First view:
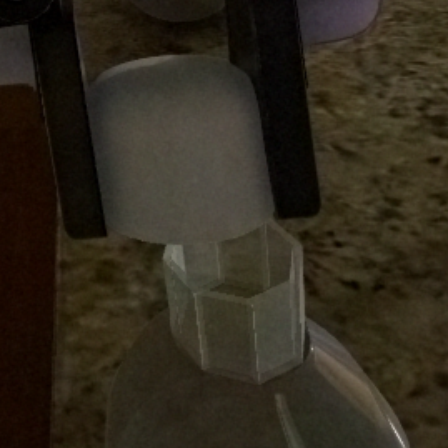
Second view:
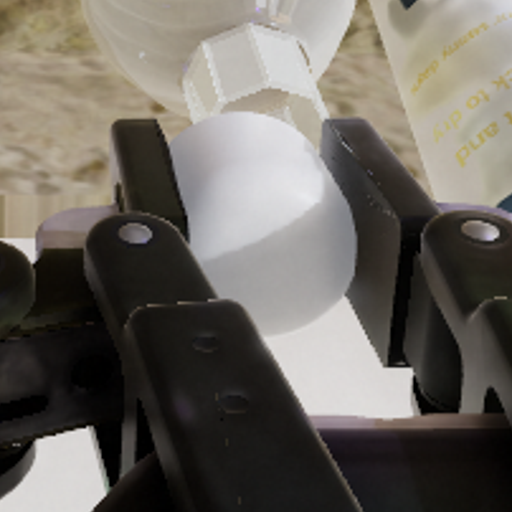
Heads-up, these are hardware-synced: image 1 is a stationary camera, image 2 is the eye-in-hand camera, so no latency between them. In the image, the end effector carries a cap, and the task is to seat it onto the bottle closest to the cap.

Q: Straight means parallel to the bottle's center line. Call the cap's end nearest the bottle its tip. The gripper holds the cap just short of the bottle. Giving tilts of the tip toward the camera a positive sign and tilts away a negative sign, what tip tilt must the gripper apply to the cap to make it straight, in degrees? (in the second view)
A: +15°
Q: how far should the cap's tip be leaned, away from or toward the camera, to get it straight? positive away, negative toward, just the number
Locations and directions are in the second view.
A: -15°
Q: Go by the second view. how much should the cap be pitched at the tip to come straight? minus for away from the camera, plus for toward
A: +15°
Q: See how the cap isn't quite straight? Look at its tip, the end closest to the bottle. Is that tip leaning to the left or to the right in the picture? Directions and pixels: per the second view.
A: Left
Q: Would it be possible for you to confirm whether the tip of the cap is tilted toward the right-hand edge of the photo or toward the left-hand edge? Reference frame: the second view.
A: It is tilted toward the left-hand edge.
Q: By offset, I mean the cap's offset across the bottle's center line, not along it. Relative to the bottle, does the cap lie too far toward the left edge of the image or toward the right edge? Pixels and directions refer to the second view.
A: It lies too far toward the left edge.
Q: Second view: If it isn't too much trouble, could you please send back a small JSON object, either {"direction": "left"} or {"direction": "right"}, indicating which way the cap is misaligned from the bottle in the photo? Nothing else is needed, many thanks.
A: {"direction": "left"}
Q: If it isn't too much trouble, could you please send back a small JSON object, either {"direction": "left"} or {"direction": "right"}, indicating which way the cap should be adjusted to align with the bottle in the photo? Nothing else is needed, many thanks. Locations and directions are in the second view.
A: {"direction": "right"}
